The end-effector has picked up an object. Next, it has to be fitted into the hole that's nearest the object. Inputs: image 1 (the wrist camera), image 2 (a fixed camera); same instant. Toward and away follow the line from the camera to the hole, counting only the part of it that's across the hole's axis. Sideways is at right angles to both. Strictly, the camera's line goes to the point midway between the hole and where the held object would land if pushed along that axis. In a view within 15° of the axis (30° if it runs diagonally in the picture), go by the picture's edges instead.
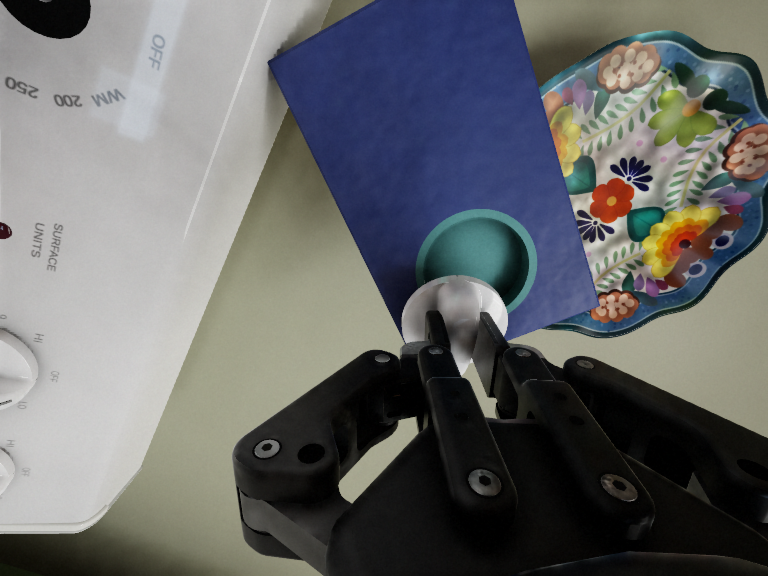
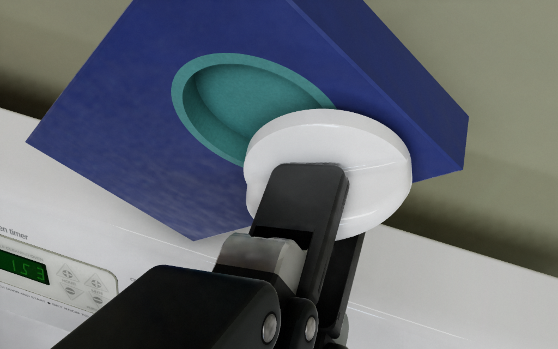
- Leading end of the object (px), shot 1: (452, 320)
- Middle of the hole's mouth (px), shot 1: (475, 270)
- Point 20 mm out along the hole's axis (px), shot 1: (485, 283)
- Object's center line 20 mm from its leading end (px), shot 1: (459, 346)
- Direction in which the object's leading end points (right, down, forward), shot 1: [0.01, -0.50, 0.87]
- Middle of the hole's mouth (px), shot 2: (257, 124)
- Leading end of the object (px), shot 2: (326, 167)
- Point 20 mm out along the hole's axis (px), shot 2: (236, 173)
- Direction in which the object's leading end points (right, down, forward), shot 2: [0.13, -0.79, 0.60]
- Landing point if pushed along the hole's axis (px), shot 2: (333, 144)
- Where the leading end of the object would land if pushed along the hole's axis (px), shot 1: (449, 312)

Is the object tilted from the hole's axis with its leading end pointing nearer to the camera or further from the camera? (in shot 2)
Further

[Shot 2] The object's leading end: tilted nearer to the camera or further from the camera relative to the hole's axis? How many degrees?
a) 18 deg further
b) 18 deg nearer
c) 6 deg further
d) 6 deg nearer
c

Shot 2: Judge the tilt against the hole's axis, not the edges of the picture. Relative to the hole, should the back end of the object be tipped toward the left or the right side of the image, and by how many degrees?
Toward the left side, 8 degrees

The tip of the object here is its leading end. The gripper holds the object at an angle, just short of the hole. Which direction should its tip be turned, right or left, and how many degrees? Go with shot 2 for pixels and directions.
Right, 8 degrees

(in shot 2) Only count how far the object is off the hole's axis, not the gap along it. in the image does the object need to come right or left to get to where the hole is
left

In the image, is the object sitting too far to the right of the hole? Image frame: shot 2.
Yes
